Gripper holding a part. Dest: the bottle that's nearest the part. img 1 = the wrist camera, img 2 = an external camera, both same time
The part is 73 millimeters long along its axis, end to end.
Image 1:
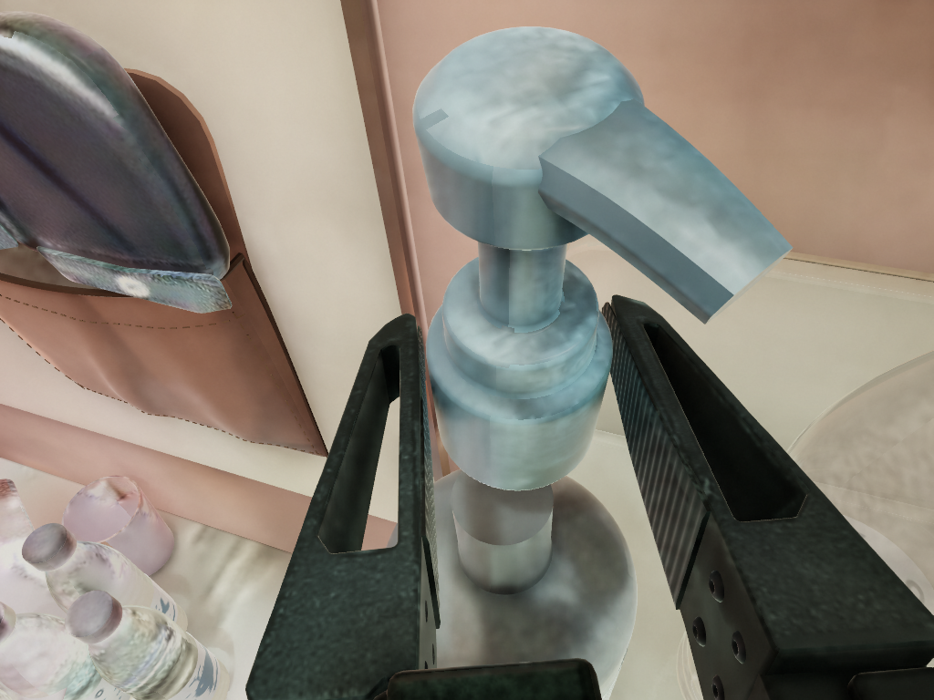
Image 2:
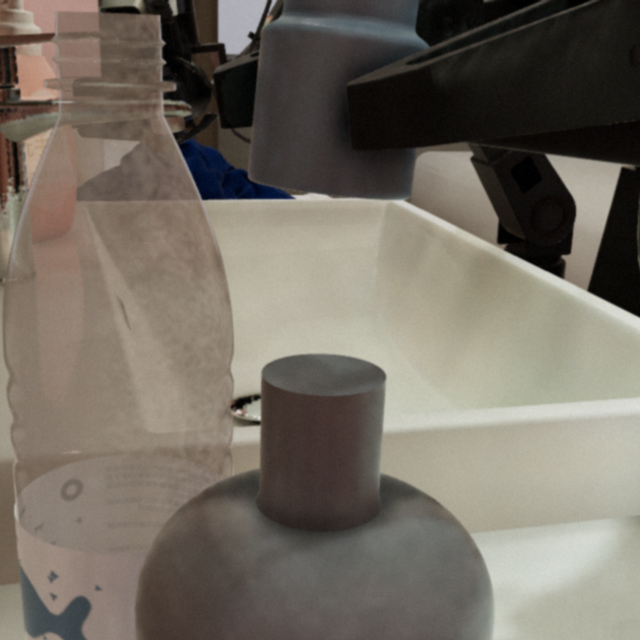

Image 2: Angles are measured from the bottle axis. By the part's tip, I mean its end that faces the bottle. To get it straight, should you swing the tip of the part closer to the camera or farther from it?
farther
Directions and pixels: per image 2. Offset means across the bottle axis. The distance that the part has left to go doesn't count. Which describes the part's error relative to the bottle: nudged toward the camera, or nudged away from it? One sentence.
It's nudged away from the camera.
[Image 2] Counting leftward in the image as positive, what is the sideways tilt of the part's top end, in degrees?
-5°
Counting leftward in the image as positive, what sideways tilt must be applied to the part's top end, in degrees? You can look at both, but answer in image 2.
5°
